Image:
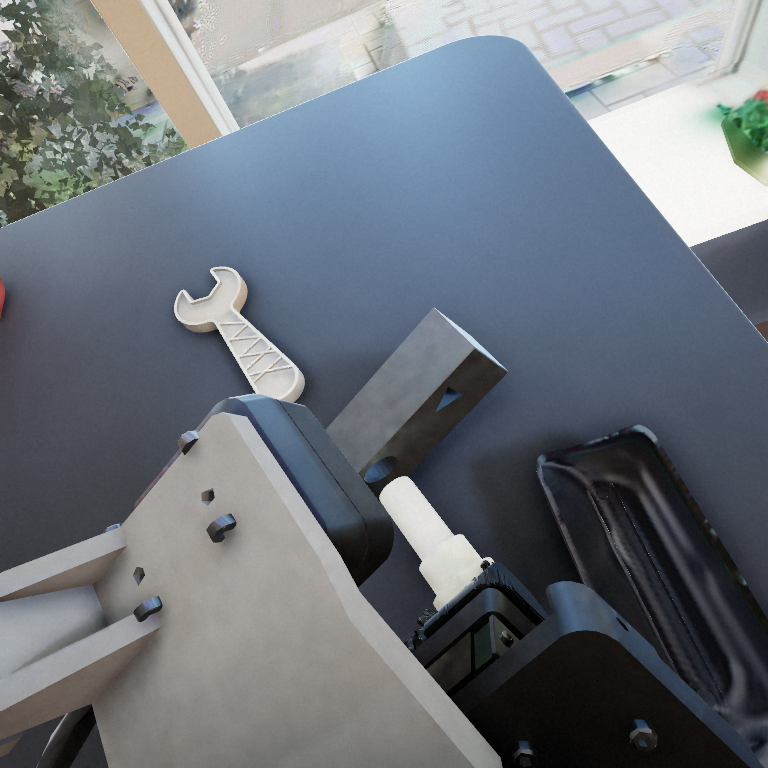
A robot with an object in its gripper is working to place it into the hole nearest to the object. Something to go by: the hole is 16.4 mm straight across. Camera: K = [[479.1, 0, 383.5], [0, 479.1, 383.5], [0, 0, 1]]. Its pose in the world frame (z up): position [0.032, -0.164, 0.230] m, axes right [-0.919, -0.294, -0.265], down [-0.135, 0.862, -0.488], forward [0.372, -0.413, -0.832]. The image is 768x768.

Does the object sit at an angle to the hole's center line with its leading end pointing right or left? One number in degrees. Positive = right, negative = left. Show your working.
Leading end at [393, 487]
30 mm back along its center line: [438, 547]
If it were straight, that would be at [436, 548]
The difference has a component of 1.7 px right
At about 2.66 px/mm, that's 1.7 / 2.66 = 0.6 mm
Its rear end leans asin(0.6 / 30) = 1° that way, so its leading end points left
=> -1
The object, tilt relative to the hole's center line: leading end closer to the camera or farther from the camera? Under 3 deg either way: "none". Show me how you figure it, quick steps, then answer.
Leading end at [393, 487]
30 mm back along its center line: [438, 547]
If it were straight, that would be at [436, 548]
The difference has a component of 0.4 px farther from the camera
At about 0.7 px/mm, that's 0.4 / 0.7 = 0.6 mm
Its rear end leans asin(0.6 / 30) = 1° that way, so its leading end points closer to the camera
=> none
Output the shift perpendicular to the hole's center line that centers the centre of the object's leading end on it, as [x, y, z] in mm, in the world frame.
[0.0, 0.1, -2.0]
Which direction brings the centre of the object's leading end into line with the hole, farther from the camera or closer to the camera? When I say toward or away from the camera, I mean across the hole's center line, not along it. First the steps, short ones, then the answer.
Leading end at [393, 487], hole at [381, 469]
Gap along the axis ≈ 10.9 mm
Pushed straight in, it lands at [379, 467]
Its miss has a component of 2.0 px closer to the camera
Scale that way ≈ 1.02 px/mm
Offset = 2.0 / 1.02 = 2.0 mm
=> farther
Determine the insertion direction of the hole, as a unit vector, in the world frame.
[0.78, -0.63, 0.00]
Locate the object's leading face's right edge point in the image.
[408, 476]
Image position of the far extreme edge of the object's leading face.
[397, 493]
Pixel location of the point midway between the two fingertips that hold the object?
[480, 600]
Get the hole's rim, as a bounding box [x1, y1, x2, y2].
[364, 456, 397, 482]
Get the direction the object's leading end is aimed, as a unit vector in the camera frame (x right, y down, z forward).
[-0.55, -0.65, 0.53]
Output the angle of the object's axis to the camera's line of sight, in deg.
68 deg
